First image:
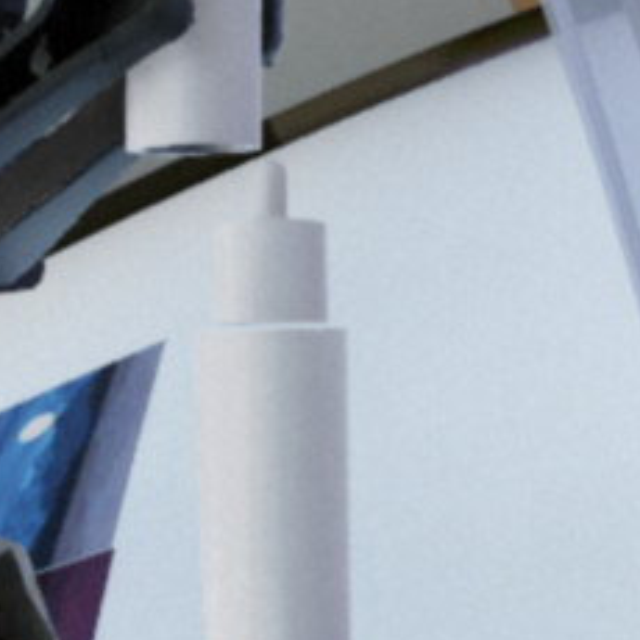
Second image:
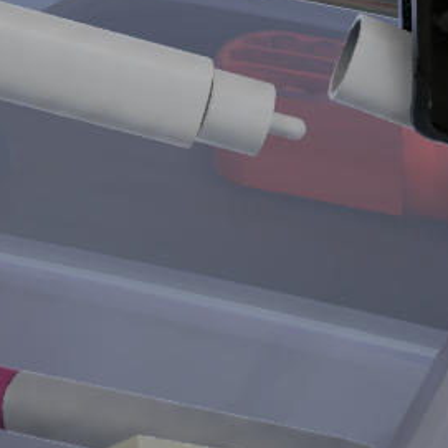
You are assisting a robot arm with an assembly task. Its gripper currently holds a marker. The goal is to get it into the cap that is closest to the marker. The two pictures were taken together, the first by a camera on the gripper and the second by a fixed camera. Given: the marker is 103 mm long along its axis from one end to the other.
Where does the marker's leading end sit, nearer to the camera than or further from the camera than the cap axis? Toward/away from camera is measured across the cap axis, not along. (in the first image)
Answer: nearer
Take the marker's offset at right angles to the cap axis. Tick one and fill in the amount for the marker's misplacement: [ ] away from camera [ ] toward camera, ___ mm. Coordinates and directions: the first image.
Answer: Toward camera, 9.2 mm
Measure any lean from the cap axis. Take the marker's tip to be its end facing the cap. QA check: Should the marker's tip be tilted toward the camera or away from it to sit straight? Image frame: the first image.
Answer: The tip should be tilted 8.0° toward the camera.
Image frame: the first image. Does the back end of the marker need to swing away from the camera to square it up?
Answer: Yes
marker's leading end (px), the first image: (270, 159)
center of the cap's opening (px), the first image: (194, 149)
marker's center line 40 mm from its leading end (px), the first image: (278, 589)
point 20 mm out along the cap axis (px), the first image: (197, 342)
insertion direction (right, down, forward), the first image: [-0.01, -0.98, -0.18]
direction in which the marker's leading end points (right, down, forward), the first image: [-0.01, -1.00, -0.04]
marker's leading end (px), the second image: (305, 131)
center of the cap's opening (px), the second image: (346, 56)
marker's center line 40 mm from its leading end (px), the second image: (27, 57)
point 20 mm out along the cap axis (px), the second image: (212, 6)
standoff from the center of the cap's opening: 1.8 mm
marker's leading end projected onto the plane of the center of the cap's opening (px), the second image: (317, 135)
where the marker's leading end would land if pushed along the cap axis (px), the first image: (270, 139)
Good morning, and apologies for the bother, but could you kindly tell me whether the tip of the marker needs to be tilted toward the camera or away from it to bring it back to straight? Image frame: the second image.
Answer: Toward
